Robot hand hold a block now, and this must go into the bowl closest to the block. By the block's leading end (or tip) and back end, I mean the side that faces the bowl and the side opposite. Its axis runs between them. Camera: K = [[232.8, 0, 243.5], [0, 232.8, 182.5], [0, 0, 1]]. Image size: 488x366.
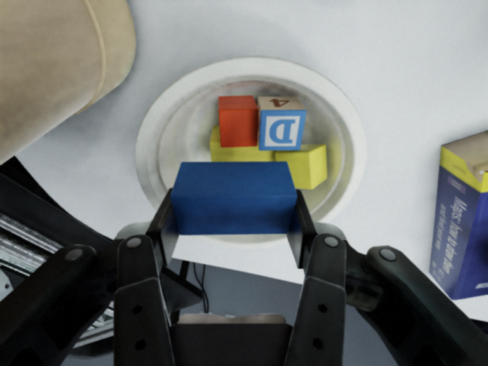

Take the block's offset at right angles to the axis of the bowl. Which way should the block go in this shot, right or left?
It should go right.
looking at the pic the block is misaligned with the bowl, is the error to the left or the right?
to the left
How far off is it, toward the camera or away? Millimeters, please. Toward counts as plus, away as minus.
+16.6 mm
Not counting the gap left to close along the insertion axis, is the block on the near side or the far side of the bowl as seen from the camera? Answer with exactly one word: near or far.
near
